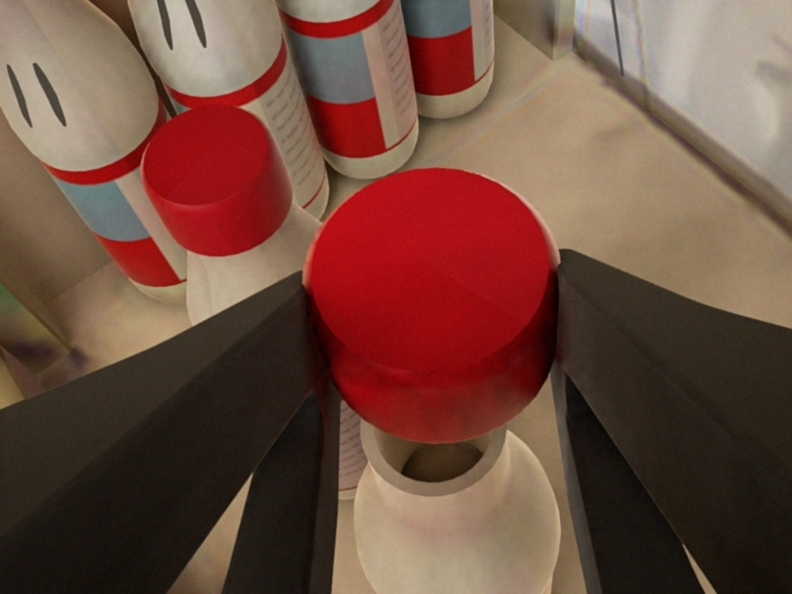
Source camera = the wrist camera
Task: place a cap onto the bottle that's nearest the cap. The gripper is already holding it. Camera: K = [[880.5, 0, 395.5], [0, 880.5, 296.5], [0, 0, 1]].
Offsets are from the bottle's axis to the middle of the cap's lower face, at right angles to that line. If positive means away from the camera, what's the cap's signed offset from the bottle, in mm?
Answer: -3.6 mm
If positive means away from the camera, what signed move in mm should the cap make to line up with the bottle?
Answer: +3.6 mm
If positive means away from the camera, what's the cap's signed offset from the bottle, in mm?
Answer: -3.6 mm
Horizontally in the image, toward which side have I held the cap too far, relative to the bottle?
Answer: The right.
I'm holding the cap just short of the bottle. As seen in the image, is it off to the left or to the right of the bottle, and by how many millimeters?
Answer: To the right, 3.0 mm
